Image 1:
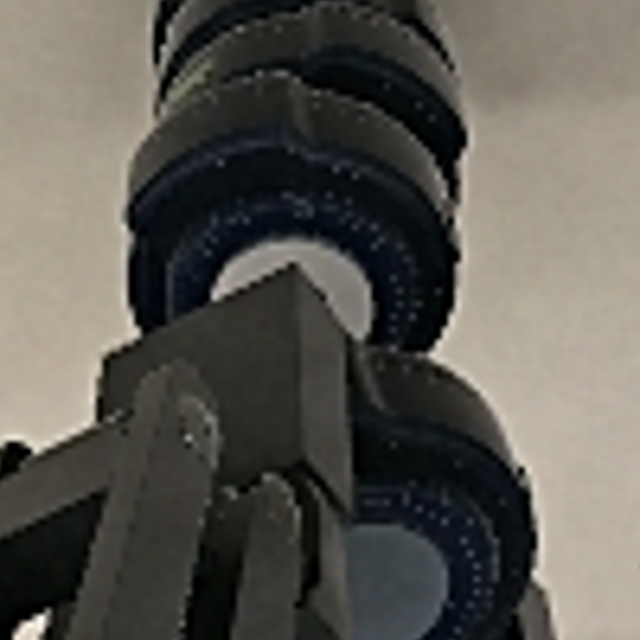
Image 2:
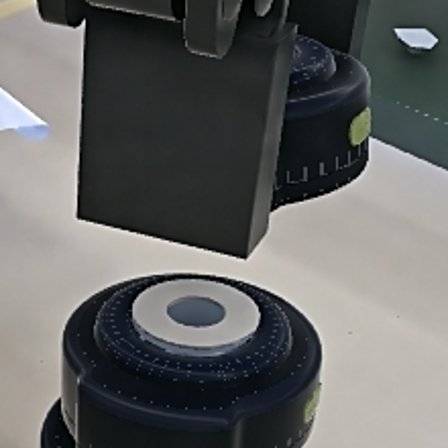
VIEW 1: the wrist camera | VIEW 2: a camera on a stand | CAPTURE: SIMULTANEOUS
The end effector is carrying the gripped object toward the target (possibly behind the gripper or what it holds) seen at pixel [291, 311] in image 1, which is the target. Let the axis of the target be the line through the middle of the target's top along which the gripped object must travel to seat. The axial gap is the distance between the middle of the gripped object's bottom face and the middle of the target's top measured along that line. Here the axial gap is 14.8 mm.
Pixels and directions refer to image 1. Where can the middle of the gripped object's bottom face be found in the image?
(327, 483)
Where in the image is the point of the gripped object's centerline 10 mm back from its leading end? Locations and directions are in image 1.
(349, 569)
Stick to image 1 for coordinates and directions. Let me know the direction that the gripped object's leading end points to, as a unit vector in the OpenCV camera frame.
[-0.17, -0.41, 0.90]
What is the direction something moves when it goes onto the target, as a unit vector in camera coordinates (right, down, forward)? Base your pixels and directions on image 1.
[-0.03, -0.43, 0.90]
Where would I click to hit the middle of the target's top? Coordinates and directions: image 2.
(196, 309)
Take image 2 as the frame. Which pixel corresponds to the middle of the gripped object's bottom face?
(230, 165)
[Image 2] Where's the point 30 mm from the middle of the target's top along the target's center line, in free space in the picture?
(214, 51)
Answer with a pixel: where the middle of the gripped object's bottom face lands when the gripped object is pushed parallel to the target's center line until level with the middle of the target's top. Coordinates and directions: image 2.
(221, 283)
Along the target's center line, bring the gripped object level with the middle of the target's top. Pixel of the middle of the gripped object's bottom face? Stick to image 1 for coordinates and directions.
(323, 369)
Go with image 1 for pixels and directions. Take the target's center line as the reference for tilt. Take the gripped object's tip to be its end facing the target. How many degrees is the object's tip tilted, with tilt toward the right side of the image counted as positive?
-8°
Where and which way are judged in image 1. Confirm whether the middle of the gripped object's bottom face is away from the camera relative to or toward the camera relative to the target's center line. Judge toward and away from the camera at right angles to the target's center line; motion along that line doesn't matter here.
Away
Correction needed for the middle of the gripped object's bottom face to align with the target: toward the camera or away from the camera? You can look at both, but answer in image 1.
Toward
